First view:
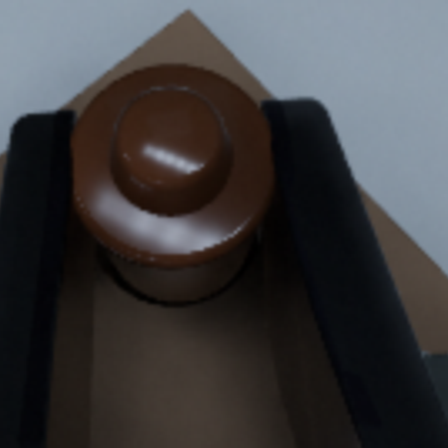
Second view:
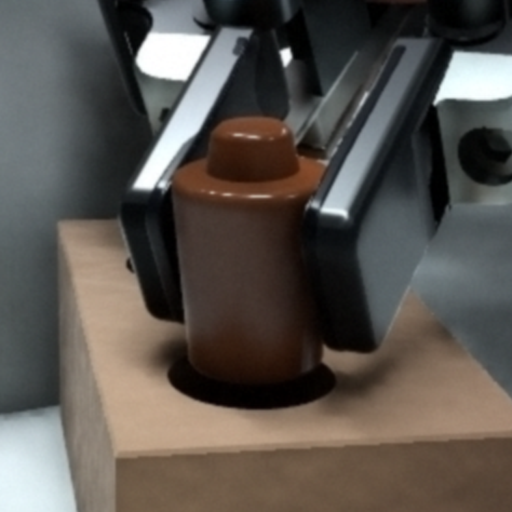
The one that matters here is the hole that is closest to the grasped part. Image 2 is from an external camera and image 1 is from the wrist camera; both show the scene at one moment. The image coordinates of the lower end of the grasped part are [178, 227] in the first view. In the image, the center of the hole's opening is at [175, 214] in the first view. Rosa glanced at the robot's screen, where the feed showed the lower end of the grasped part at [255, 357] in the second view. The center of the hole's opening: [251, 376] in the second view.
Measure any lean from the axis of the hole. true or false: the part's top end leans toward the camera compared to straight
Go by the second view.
true
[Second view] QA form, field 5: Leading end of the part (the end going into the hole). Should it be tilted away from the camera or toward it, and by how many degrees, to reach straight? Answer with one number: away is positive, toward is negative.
-2°
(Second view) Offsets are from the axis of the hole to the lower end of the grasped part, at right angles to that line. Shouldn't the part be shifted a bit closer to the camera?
Yes
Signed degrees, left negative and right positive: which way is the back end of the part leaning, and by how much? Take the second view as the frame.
-3°
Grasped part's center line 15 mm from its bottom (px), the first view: [174, 187]
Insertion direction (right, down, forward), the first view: [0.06, 0.44, 0.90]
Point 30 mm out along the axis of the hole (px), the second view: [259, 140]
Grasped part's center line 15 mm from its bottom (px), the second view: [253, 244]
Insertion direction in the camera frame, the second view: [-0.02, 0.94, 0.35]
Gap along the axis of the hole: 1.7 mm
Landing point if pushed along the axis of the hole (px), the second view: [255, 370]
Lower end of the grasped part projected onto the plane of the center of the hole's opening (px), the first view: [179, 230]
